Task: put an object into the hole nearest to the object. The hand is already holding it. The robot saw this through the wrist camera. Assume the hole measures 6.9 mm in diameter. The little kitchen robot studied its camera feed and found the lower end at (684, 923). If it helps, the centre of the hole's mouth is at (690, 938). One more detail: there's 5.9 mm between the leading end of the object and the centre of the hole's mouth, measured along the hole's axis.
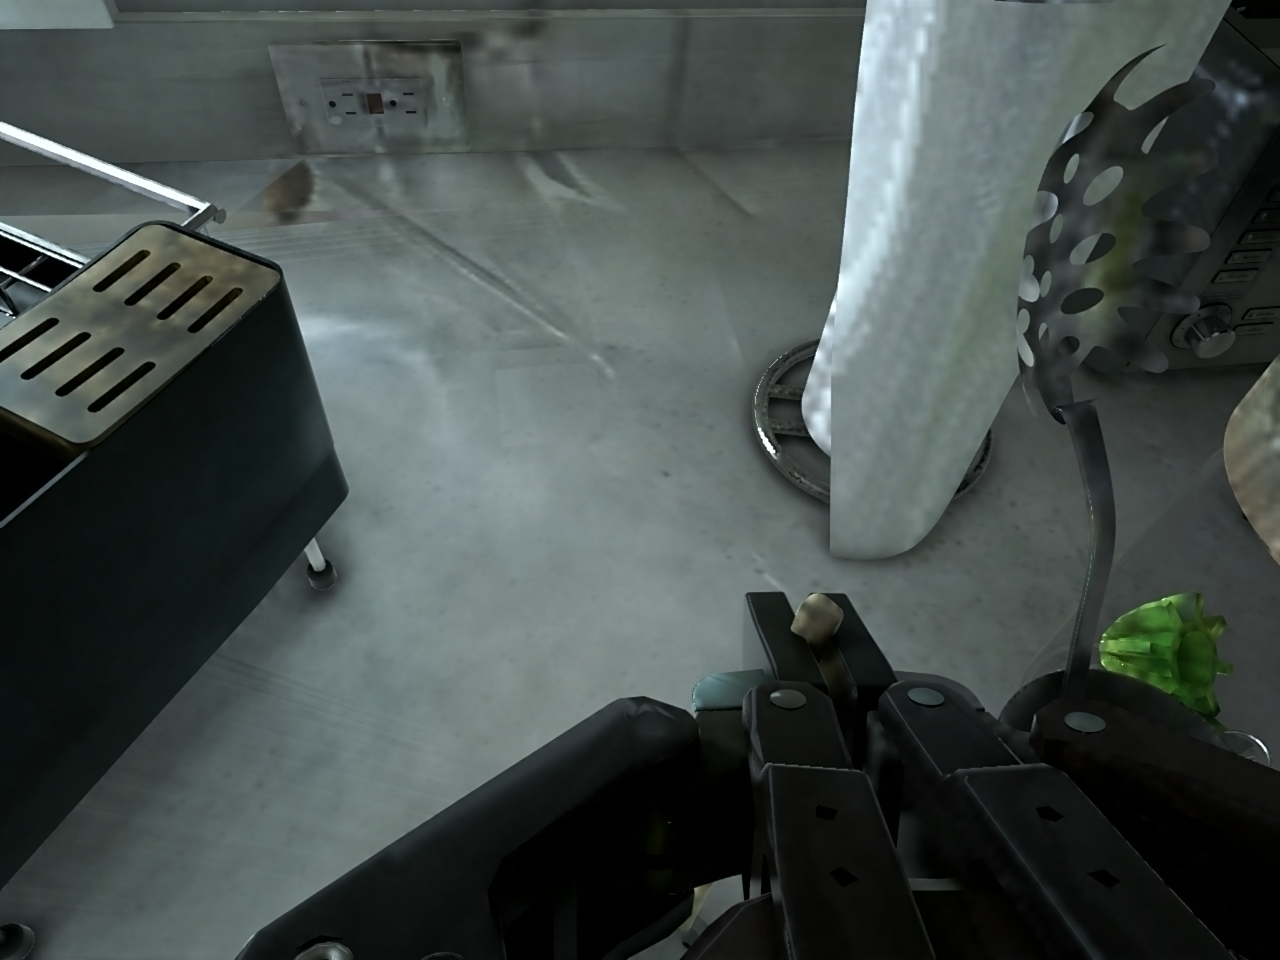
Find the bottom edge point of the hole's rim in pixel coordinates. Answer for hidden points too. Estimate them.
(690, 949)
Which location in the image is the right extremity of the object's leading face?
(691, 923)
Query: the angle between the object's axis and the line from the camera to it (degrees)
12
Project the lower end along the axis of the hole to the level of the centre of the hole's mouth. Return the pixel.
(682, 926)
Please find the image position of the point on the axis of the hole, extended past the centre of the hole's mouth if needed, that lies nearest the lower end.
(691, 935)
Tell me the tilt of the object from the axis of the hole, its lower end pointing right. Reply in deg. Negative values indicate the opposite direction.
0
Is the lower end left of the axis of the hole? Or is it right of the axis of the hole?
Left
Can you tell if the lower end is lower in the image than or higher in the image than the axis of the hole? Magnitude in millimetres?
4.3 mm higher
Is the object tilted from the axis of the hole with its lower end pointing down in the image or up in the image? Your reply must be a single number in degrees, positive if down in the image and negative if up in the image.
0
